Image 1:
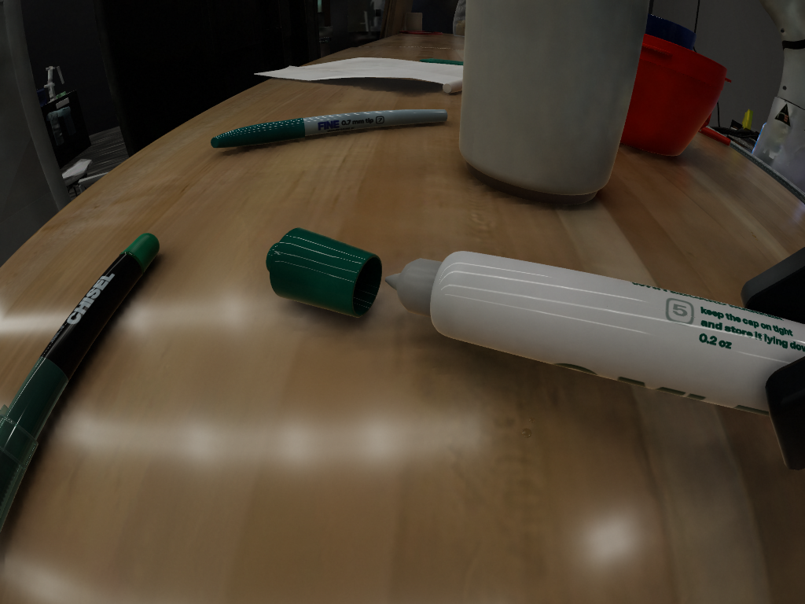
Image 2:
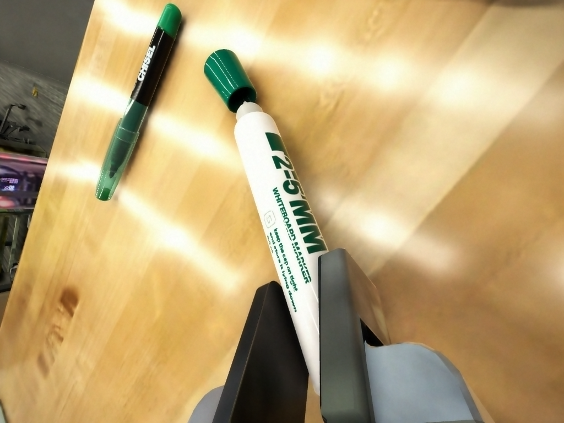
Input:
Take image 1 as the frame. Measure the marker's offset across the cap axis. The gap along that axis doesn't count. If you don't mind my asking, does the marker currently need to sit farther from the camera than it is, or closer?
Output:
farther

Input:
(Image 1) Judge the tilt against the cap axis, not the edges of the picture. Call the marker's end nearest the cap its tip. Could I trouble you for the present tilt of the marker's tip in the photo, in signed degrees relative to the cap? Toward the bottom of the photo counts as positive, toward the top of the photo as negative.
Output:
+4°

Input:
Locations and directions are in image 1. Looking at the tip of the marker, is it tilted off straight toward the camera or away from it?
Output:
Away

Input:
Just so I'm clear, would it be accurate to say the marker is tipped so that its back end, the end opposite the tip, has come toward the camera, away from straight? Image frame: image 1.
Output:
Yes

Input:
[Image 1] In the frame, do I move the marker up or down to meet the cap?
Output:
down

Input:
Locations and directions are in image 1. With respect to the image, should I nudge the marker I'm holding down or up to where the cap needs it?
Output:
down
